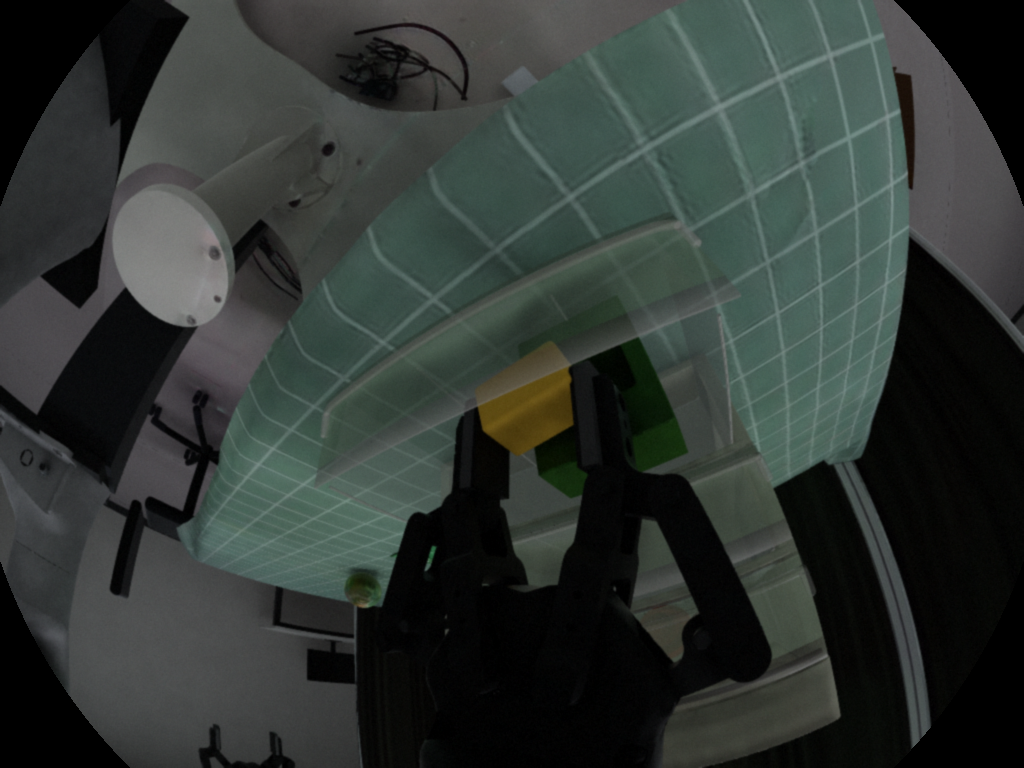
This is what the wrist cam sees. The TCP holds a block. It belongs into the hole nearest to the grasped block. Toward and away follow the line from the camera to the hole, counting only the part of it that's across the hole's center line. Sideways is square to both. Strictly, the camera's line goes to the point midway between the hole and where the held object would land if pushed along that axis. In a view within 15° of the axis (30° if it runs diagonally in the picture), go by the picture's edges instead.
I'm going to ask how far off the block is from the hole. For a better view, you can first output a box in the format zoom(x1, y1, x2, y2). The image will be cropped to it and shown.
zoom(430, 290, 710, 570)
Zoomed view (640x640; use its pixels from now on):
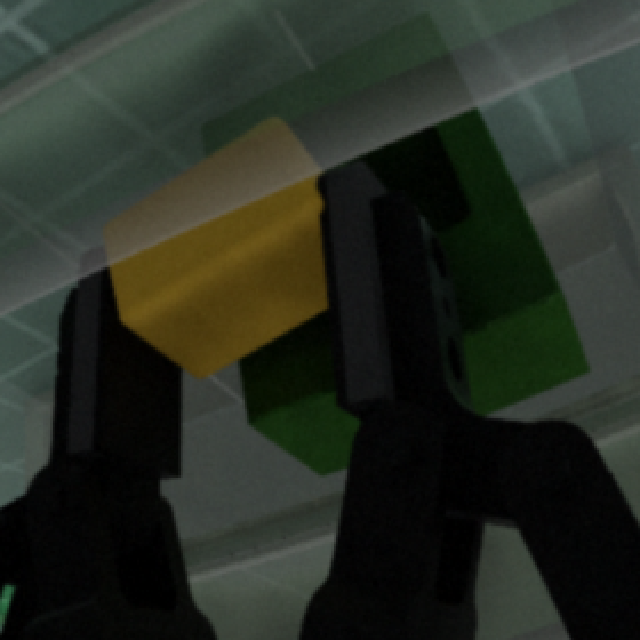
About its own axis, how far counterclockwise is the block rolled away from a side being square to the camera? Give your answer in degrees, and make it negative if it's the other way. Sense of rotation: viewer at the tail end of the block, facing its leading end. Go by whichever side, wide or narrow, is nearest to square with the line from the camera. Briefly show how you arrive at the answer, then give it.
Across its leading end, its midline runs from (186, 335) to (359, 233)
Square to the camera, that would run from (198, 358) to (343, 213)
So it's rolled about 19° clockwise
Answer: -19
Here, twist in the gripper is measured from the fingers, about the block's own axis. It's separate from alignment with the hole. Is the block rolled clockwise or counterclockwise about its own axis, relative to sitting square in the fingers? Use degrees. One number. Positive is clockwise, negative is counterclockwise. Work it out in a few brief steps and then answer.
Across its leading end, its midline runs from (186, 335) to (359, 233)
Square in the fingers, that would run from (184, 309) to (366, 260)
So it's rolled about 19° counterclockwise
Answer: -19
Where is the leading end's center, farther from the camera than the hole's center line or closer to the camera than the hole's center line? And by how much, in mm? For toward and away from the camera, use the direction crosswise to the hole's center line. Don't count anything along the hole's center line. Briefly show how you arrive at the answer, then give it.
Leading end at (271, 286), hole at (360, 209)
Gap along the axis ≈ 4.4 mm
Pushed straight in, it lands at (282, 297)
Its miss has a component of 17.4 px closer to the camera
Scale that way ≈ 4.31 px/mm
Offset = 17.4 / 4.31 = 4.0 mm
Answer: 4.0 mm closer
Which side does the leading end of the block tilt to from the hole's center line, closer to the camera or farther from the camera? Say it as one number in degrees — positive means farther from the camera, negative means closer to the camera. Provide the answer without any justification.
-1
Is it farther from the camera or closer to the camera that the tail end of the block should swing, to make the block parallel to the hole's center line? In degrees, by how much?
1° closer
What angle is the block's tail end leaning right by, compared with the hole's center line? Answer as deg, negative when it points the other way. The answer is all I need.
-1
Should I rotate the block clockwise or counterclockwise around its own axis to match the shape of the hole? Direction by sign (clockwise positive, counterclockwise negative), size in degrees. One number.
8
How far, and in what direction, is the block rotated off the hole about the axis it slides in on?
8 degrees counterclockwise
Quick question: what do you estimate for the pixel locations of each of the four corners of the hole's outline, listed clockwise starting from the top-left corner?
(261, 204), (434, 121), (473, 216), (281, 302)
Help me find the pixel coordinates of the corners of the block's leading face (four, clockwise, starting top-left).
(174, 290), (337, 190), (382, 280), (200, 385)
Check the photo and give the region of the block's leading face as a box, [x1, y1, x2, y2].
[174, 190, 382, 385]
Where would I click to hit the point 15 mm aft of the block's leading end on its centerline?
(227, 242)
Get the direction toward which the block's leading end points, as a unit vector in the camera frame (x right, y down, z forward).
[0.54, 0.53, 0.66]
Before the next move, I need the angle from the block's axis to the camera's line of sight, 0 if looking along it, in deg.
41
